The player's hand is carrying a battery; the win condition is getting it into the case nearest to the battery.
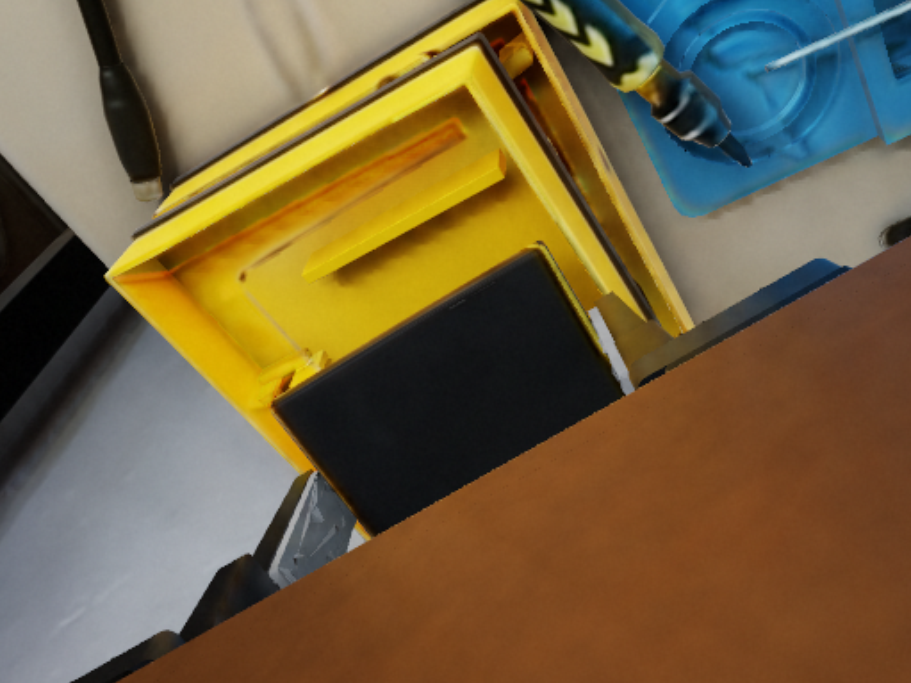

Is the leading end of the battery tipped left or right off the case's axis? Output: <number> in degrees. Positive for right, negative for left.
-7
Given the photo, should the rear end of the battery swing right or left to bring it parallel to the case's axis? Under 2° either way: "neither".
left
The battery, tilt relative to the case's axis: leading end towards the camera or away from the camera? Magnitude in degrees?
away, 13°
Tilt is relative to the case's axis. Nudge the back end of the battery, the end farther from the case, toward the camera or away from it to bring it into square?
Away from it
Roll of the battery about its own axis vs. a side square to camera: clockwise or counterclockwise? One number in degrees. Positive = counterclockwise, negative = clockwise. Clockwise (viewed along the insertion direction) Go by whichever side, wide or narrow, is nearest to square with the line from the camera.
21
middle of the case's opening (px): [468, 425]
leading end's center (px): [507, 474]
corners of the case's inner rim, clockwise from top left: [113, 280], [460, 61], [764, 547], [473, 640]
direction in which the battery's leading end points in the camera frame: [-0.06, -0.38, 0.92]
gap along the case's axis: 17 mm
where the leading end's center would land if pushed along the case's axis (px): [508, 423]
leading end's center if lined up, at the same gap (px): [463, 475]
